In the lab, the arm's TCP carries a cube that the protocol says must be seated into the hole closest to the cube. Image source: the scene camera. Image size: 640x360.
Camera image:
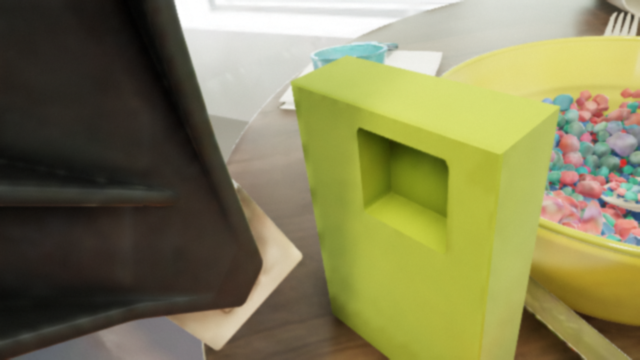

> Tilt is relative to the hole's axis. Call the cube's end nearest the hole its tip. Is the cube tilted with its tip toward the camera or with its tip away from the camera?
It's tilted 19° with its tip toward the camera.

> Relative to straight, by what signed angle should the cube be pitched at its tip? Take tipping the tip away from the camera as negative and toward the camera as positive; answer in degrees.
-19°

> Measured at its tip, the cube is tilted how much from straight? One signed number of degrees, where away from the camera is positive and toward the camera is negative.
-19°

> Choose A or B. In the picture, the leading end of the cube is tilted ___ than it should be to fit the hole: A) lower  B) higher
B

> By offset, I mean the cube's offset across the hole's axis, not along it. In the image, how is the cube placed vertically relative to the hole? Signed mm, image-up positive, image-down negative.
+20 mm

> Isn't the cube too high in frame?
Yes

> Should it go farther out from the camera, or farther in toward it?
Farther in toward the camera, 7 mm.
